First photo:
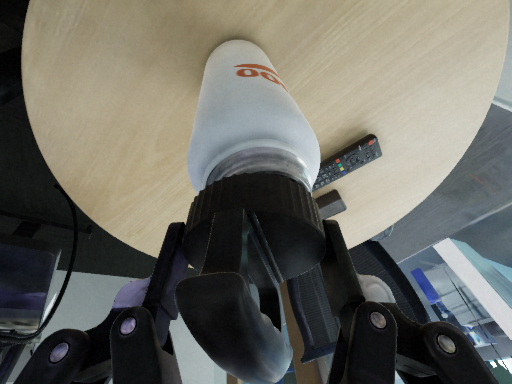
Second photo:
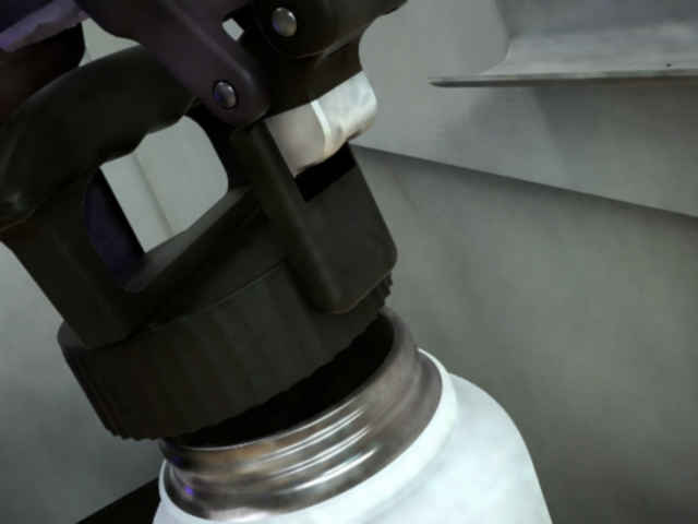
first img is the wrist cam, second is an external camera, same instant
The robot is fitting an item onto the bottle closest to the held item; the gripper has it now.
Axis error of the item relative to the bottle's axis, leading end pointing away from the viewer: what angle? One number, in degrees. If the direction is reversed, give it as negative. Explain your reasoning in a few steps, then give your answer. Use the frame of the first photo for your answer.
Leading end at (254, 220)
50 mm back along its center line: (255, 326)
If it were straight, that would be at (268, 324)
The difference has a component of 0.4 px away from the viewer
At about 0.72 px/mm, that's 0.4 / 0.72 = 0.6 mm
Its tail end leans asin(0.6 / 50) = 1° that way, so its leading end points toward the viewer
Final answer: -1
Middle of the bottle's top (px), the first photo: (262, 210)
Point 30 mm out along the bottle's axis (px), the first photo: (271, 259)
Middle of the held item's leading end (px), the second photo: (248, 342)
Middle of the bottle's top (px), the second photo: (277, 365)
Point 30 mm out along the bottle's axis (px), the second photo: (224, 242)
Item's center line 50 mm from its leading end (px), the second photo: (135, 134)
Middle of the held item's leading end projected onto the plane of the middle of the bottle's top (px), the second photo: (258, 365)
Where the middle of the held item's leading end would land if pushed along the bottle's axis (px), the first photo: (253, 211)
